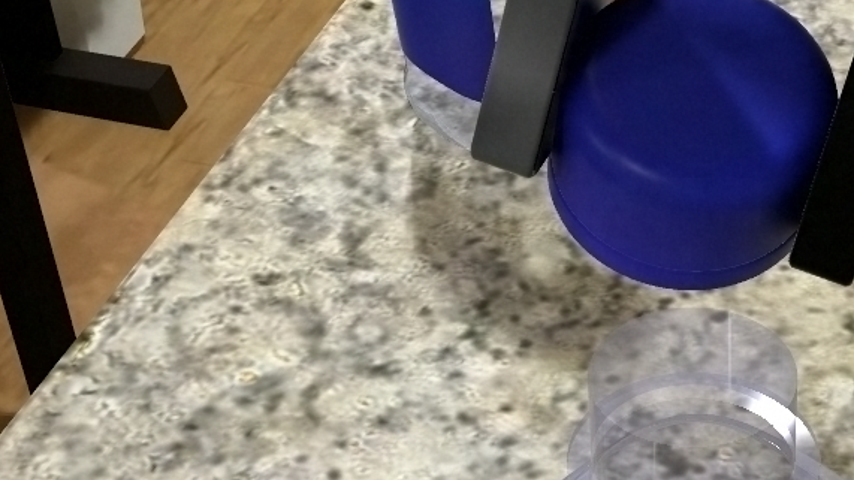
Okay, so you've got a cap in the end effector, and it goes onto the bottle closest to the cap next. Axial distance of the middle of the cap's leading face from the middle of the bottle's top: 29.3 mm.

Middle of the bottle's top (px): (692, 373)
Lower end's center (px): (681, 176)
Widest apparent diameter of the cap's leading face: 271 px
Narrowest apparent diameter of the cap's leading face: 221 px
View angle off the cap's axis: 36 deg
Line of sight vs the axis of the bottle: 47 deg
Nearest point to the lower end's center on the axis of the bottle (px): (691, 182)
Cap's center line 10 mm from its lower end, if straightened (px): (681, 104)
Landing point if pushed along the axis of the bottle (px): (683, 367)
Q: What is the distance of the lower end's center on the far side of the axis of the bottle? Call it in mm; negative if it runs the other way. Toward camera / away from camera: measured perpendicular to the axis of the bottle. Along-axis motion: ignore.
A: +1.1
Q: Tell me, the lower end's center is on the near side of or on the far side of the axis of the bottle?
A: Far side
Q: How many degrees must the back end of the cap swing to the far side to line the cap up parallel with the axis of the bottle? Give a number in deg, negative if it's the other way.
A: +18
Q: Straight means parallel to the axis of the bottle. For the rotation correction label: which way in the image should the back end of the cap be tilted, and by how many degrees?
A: Left, 8°
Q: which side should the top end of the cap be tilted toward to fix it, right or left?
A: left
